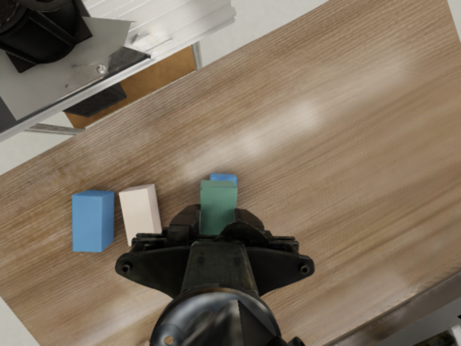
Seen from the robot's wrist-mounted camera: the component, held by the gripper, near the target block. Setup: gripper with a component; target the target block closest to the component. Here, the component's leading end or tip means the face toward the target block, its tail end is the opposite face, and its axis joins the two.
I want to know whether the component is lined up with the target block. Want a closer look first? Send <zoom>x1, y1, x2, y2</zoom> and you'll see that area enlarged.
<zoom>170, 140, 300, 270</zoom>
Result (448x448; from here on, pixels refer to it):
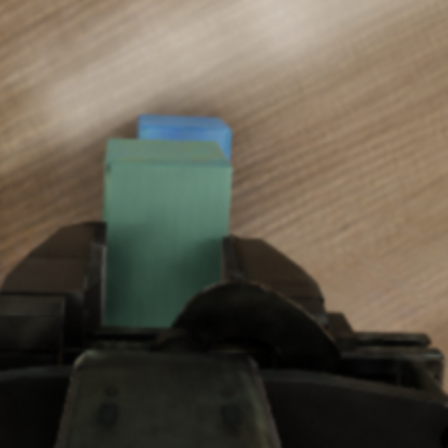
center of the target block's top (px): (180,221)
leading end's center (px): (157,247)
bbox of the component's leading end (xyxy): [99, 136, 217, 352]
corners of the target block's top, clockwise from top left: (140,124), (232,128), (220,314), (130,311)
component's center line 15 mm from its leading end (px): (158,267)
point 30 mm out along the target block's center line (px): (185,250)
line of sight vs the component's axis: 19°
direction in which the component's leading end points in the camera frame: [-0.09, -0.16, 0.98]
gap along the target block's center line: 28.0 mm
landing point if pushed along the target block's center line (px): (156,220)
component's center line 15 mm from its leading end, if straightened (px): (158,265)

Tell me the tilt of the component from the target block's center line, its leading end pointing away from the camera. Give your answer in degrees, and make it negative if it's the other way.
-2

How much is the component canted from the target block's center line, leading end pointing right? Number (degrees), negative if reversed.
0
